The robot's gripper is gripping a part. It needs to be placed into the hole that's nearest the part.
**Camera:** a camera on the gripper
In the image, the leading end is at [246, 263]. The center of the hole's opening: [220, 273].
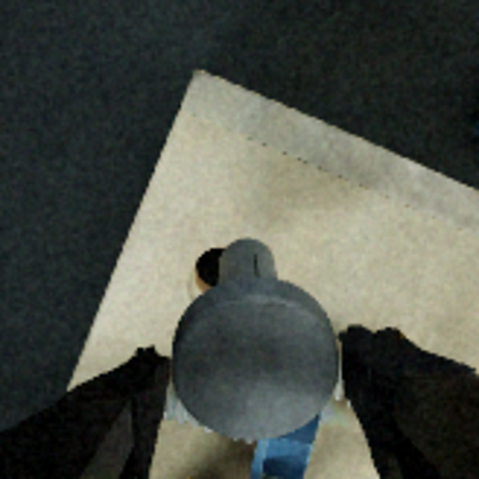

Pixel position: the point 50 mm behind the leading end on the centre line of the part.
[255, 361]

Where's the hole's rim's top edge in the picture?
[220, 247]

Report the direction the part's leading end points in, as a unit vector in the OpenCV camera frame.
[0.02, -0.31, 0.95]

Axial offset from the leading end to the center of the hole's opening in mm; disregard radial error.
Hard to tell from nearly end-on: roughly 19 to 42 mm. A side view would settle it.

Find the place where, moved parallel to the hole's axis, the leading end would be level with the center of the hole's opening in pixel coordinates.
[244, 244]

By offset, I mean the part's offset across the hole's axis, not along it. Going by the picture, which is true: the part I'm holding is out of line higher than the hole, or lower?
higher

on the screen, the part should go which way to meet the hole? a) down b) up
a

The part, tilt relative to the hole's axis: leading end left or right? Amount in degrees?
Left, 0.7°

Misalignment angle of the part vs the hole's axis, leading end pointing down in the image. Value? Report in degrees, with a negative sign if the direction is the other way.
-9.2

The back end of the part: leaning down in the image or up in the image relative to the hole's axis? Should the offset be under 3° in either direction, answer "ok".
Down

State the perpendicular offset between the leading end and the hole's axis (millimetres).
11.1 mm
